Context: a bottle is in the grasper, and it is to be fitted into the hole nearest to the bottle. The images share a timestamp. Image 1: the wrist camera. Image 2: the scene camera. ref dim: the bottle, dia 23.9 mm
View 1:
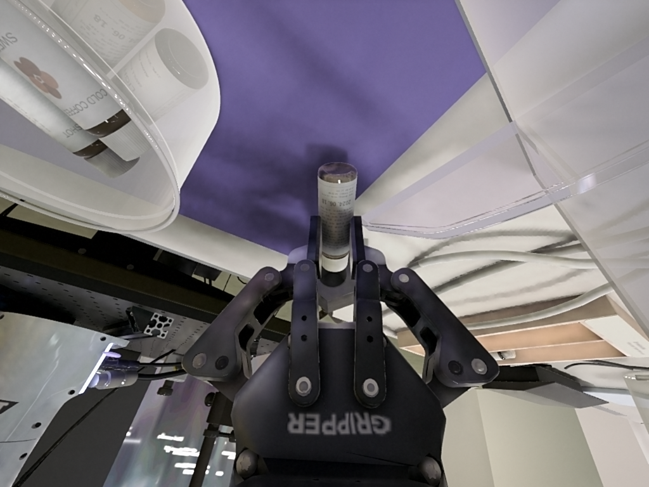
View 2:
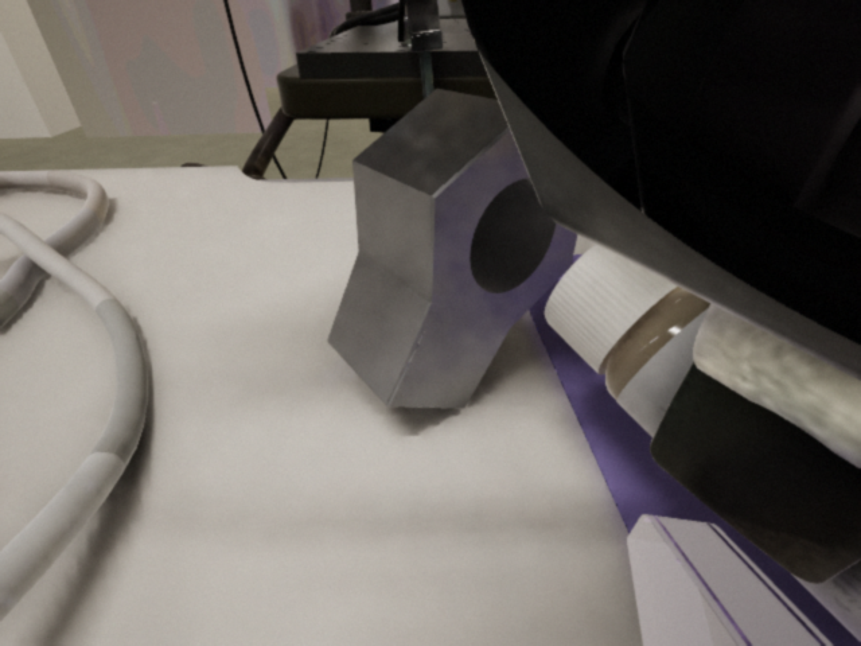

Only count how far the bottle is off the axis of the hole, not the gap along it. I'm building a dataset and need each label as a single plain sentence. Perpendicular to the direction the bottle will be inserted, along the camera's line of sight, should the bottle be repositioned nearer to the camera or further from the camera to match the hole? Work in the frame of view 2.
It should be repositioned further from the camera.
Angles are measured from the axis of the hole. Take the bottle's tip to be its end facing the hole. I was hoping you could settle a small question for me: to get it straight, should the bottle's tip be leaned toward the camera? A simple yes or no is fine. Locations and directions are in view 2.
No
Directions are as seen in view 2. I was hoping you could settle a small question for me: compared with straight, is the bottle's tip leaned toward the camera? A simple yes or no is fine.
Yes
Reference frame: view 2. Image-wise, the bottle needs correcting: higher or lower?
Higher
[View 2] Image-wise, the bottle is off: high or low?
Low
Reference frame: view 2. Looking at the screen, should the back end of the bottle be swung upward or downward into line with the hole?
upward
